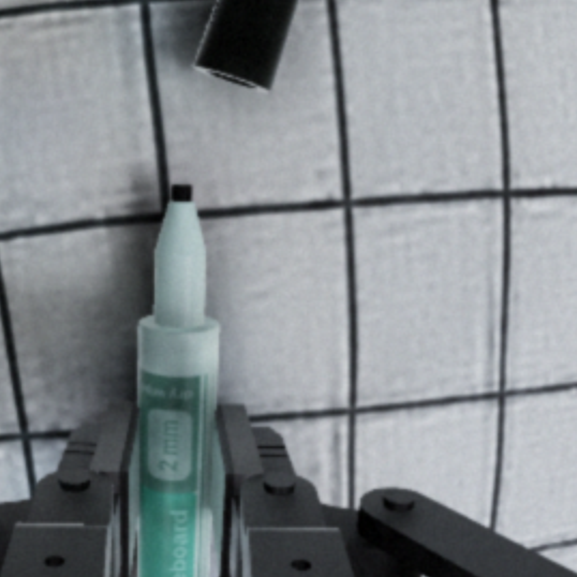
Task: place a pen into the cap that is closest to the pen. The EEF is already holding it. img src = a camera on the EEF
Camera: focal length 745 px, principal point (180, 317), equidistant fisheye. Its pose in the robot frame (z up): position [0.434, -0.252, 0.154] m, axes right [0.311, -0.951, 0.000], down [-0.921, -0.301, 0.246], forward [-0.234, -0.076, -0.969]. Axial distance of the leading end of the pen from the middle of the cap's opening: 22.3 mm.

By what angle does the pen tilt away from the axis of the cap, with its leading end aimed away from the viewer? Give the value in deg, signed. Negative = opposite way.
0

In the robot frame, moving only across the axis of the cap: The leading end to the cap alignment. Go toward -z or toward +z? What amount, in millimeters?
Can't tell exactly from this view: somewhere between 10.0 mm -z and 8.0 mm +z. I'd look again from closer, or from another side.

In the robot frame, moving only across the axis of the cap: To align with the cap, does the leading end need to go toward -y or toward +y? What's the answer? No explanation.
-y
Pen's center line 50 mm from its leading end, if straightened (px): (107, 416)
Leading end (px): (182, 184)

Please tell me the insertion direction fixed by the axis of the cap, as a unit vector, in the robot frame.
[1.00, 0.00, 0.00]
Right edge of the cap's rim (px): (257, 88)

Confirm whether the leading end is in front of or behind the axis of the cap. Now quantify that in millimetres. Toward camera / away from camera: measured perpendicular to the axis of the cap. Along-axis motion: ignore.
Unclear from this view: probably between 11.0 mm in front and 9.0 mm behind. I'd look again from closer, or from another side.
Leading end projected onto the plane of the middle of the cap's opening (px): (218, 75)
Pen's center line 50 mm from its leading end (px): (176, 428)

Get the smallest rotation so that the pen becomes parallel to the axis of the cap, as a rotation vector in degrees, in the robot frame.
[0, -1, -17]

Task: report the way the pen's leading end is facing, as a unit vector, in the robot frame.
[0.96, 0.29, -0.01]
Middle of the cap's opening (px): (231, 79)
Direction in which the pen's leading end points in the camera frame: [0.02, -0.97, -0.23]
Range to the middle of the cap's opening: 14.4 cm

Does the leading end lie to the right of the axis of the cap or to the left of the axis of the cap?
Left

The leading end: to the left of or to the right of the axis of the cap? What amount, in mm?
Left, 2.7 mm

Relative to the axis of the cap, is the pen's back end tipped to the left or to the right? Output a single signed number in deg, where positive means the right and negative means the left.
17

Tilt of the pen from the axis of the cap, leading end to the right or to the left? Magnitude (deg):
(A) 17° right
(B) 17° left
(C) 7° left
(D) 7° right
B
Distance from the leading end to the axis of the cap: 2.7 mm
